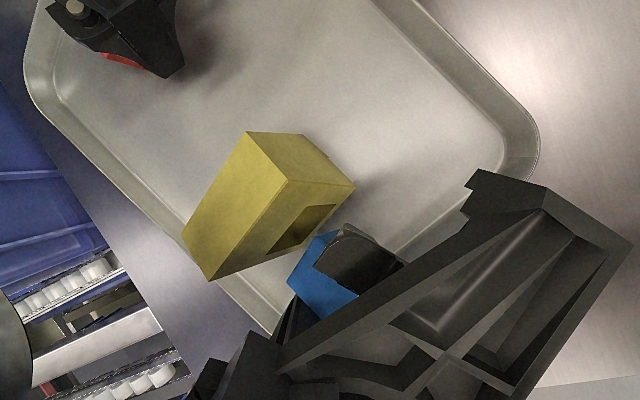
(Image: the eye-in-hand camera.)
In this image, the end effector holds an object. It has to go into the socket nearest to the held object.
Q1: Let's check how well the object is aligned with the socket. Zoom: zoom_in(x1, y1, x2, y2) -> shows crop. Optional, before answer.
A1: zoom_in(240, 160, 380, 300)
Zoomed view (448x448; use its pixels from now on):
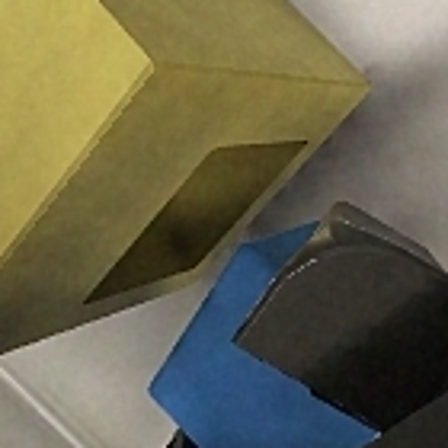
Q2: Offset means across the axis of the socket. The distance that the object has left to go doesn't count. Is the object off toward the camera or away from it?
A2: away
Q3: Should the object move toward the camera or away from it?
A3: toward
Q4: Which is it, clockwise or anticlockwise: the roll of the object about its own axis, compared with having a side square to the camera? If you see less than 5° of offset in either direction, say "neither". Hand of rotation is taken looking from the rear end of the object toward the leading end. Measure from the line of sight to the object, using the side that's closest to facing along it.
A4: Anticlockwise
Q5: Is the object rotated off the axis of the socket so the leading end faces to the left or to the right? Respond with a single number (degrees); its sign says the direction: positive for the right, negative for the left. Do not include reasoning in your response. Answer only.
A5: -8
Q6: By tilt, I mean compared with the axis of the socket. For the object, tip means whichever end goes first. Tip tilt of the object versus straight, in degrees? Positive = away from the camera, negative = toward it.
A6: +5°
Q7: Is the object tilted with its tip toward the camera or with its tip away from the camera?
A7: It's tilted 5° with its tip away from the camera.
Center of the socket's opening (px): (202,217)
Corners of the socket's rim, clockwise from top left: (213,147), (310,140), (194,268), (78,307)
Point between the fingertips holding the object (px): (292,355)
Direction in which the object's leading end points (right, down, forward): [-0.72, -0.58, 0.37]
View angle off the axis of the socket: 74°
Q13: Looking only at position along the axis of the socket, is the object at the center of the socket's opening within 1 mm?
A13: No
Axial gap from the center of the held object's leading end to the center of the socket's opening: 15.4 mm
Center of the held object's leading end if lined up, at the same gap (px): (251,276)
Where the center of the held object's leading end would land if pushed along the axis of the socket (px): (190,241)
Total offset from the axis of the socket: 9.3 mm
